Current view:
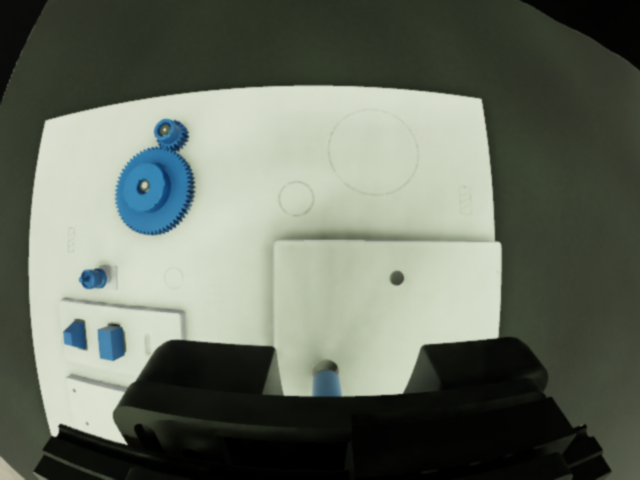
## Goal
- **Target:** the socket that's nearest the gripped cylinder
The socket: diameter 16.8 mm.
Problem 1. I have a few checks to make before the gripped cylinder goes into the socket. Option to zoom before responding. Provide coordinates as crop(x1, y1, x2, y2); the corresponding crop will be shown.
crop(290, 310, 390, 410)
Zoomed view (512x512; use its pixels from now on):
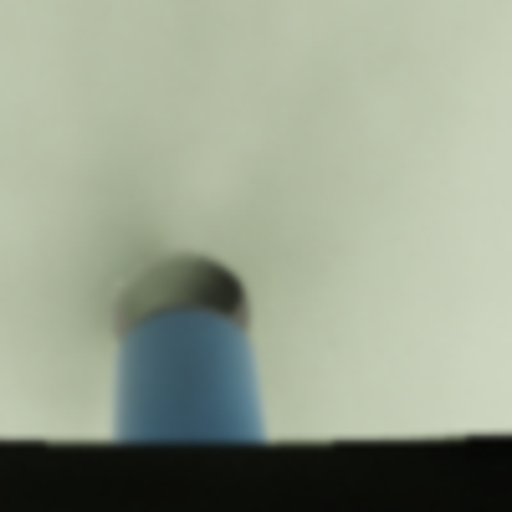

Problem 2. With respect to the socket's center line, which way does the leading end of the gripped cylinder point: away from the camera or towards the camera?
towards
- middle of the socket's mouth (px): (180, 316)
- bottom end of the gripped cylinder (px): (185, 364)
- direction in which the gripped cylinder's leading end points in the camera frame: [0.00, -0.06, 1.00]
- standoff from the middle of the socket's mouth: 16.6 mm
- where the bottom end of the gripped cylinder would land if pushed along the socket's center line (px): (182, 315)
